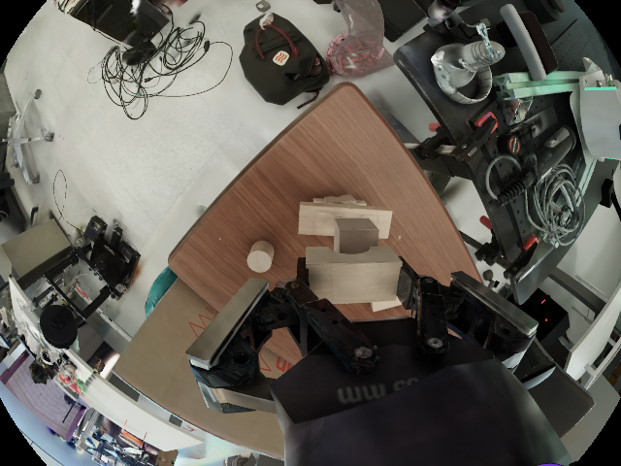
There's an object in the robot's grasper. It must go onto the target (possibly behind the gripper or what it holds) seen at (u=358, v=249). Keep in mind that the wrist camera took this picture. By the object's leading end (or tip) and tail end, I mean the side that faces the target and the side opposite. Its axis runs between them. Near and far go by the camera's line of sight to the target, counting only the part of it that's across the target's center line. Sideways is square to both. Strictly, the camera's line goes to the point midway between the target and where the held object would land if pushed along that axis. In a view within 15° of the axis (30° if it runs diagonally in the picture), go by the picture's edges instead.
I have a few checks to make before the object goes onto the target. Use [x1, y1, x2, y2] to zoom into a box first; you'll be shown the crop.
[290, 190, 410, 310]
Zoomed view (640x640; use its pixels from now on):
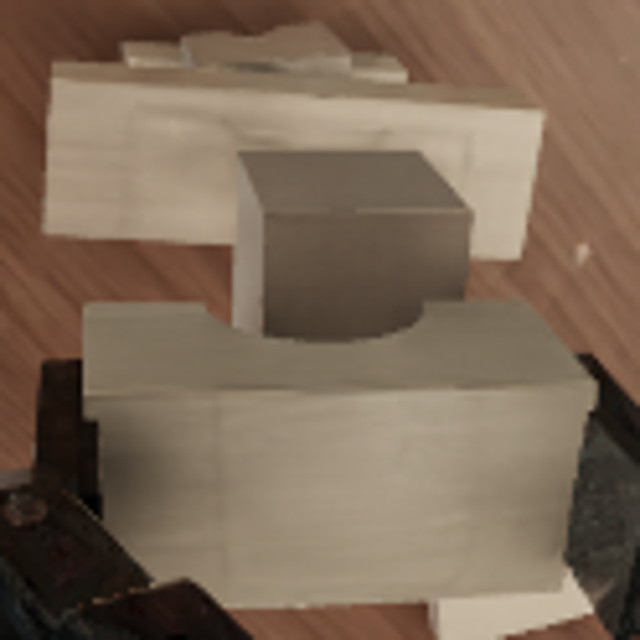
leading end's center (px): [305, 400]
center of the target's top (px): [365, 316]
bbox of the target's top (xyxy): [254, 209, 477, 418]
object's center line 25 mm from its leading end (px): [338, 487]
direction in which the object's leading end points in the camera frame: [-0.02, -0.29, 0.96]
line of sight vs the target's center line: 27.5°
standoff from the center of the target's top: 2.5 mm
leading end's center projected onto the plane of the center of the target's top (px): [302, 391]
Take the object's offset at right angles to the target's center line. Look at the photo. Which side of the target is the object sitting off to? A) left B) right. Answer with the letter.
A
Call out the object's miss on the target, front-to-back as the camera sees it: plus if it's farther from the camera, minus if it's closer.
+6.8 mm
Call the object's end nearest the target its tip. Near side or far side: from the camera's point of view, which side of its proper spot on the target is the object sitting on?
Far side
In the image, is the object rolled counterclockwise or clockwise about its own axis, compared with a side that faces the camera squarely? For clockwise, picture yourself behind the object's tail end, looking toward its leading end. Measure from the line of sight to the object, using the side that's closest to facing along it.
clockwise
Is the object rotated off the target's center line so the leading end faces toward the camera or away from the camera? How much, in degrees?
away, 3.2°
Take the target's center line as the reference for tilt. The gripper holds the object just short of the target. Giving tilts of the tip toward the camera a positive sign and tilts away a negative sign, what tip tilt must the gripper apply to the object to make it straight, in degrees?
+3.2°
